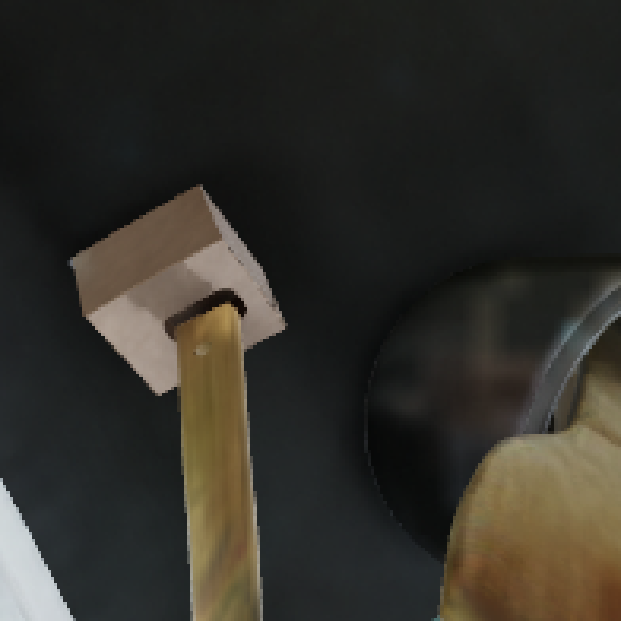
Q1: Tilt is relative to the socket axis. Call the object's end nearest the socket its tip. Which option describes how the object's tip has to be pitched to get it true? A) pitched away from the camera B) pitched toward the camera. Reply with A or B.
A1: B
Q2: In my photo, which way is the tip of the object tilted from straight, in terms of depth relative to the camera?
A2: Away from the camera
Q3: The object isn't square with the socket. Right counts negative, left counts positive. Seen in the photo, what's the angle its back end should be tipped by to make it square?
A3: -8°
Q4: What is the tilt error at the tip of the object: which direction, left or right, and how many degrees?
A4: Right, 8°
